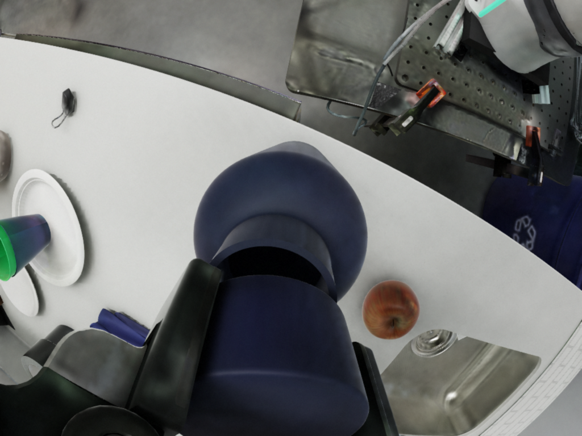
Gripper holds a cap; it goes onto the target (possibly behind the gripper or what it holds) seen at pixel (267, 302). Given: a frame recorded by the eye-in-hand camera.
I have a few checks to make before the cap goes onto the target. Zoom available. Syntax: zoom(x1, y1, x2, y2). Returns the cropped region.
zoom(170, 156, 450, 436)
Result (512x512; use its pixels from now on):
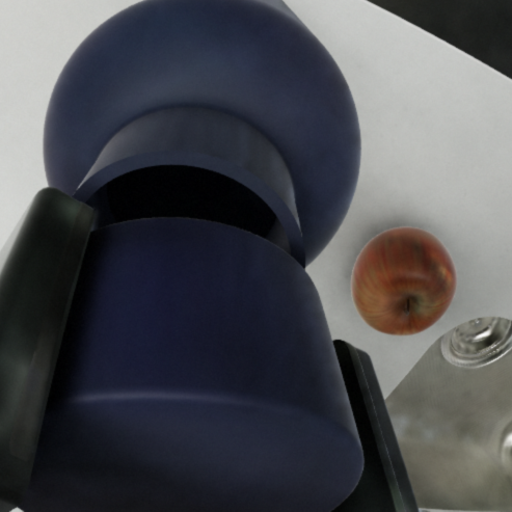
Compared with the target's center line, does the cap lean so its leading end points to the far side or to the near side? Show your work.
If it were straight, the cap would be seen about 42° from end-on
It's seen about 48° from end-on
Its back end leans 48 - 42 = 6° to the far side, so its leading end points to the near side
Final answer: near side
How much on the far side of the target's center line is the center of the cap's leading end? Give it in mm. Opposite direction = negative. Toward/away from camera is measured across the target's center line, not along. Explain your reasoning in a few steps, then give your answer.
Leading end at (173, 332), target at (178, 268)
Gap along the axis ≈ 5.5 mm
Pushed straight on, it lands at (177, 309)
Its miss has a component of 40.6 px to the far side
Scale that way ≈ 5.3 px/mm
Offset = 40.6 / 5.3 = 7.7 mm
Final answer: 7.7
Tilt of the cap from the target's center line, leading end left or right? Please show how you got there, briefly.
Leading end at (173, 332)
20 mm back along its center line: (171, 453)
If it were straight, that would be at (153, 441)
The difference has a component of 19.9 px right
At about 8.75 px/mm, that's 19.9 / 8.75 = 2.3 mm
Its back end leans asin(2.3 / 20) = 7° that way, so its leading end points left
Final answer: left
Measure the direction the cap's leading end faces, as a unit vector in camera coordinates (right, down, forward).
[-0.05, -0.40, 0.91]
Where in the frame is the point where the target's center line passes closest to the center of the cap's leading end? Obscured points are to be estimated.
(173, 290)
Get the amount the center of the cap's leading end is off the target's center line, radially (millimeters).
7.7 mm
